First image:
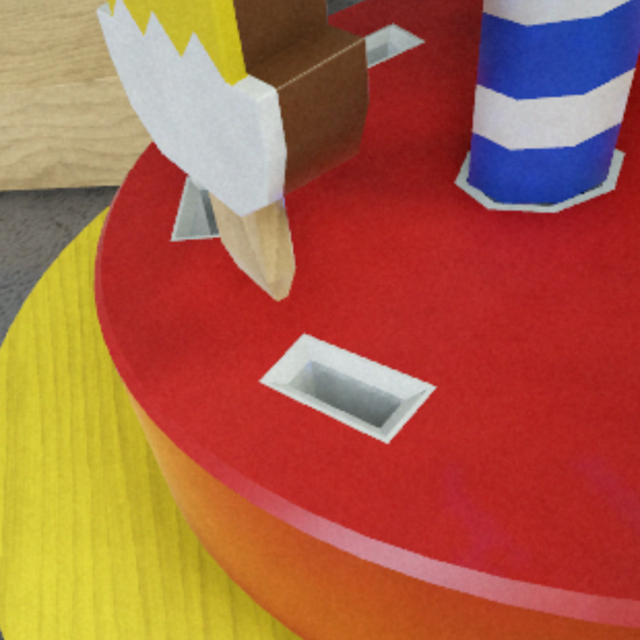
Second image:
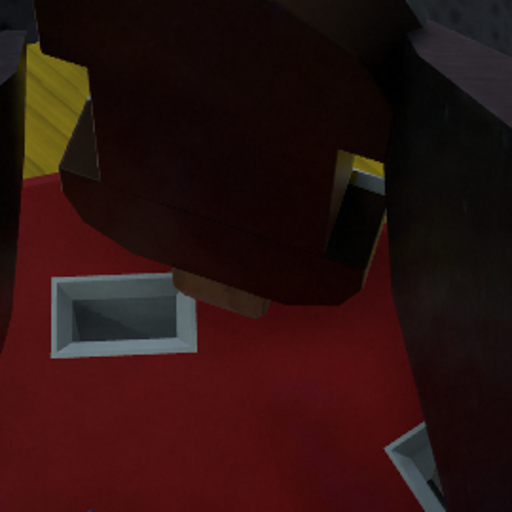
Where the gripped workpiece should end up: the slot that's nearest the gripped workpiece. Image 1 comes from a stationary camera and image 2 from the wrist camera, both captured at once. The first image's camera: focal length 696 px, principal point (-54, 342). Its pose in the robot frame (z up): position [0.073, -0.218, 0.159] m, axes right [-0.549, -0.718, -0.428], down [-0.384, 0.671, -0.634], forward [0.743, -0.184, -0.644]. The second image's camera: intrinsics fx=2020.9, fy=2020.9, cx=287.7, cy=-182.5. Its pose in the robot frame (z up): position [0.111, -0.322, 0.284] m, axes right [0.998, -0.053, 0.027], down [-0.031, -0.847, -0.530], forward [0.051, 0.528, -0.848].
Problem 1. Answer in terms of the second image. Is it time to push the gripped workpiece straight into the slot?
Not yet. Turn the gripped workpiece 21° counterclockwise, as seen from its upper end. Shift the gripped workpiece 9 mm left and 3 mm farther from the camera. Then push it straight in.
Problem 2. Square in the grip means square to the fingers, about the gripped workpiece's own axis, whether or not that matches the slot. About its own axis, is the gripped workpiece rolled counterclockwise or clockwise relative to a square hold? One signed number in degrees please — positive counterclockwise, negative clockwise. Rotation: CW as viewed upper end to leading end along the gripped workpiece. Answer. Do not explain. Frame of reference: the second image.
-19
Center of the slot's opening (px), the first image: (342, 384)
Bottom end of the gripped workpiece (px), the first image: (262, 280)
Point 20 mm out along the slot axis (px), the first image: (328, 246)
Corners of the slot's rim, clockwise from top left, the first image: (306, 343), (418, 389), (382, 430), (273, 379)
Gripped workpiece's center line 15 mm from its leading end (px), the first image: (238, 169)
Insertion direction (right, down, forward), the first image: [0.43, 0.63, 0.64]
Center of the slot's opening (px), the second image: (123, 314)
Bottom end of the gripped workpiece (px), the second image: (223, 301)
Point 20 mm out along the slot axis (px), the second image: (114, 241)
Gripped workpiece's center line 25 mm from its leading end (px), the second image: (225, 198)
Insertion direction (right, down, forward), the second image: [-0.03, 0.53, 0.85]
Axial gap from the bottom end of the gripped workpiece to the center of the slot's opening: 9 mm
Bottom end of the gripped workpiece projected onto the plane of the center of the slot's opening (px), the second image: (223, 332)
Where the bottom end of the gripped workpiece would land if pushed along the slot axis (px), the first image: (273, 335)
